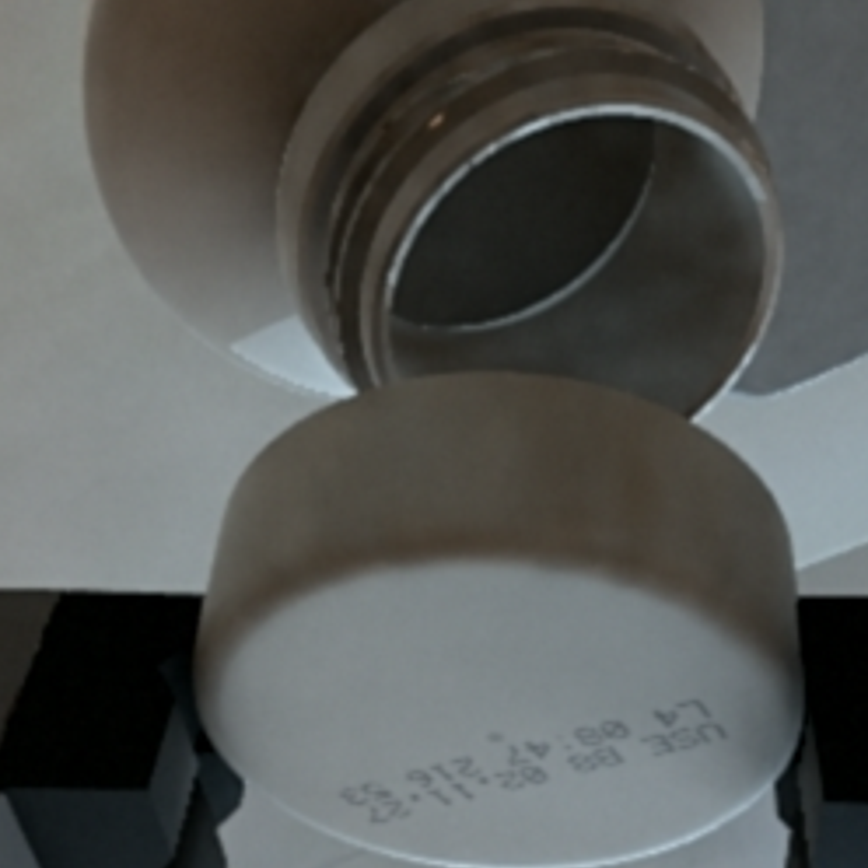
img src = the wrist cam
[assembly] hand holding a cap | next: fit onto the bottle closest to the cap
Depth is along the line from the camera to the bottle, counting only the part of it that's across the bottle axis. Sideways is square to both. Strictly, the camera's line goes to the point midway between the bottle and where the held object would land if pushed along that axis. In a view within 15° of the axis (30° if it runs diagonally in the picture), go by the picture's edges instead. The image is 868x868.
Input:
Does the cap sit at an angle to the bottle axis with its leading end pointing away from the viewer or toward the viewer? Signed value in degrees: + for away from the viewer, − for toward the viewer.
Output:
-1

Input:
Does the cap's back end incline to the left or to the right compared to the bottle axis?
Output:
Left

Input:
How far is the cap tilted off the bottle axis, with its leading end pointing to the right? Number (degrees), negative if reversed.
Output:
+23
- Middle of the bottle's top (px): (585,306)
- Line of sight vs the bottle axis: 36°

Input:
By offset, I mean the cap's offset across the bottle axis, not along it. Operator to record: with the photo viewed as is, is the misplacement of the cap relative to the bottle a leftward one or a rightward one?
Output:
Leftward

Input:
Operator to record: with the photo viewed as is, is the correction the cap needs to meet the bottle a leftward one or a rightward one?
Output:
Rightward
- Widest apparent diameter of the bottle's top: 449 px
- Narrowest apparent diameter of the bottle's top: 360 px
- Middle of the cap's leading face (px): (504,573)
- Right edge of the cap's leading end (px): (782,507)
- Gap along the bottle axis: 16 mm

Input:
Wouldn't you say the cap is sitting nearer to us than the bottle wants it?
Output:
No

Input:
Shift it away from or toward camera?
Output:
Toward
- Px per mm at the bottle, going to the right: 13.5
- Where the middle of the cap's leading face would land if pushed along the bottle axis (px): (441,442)
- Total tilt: 23°
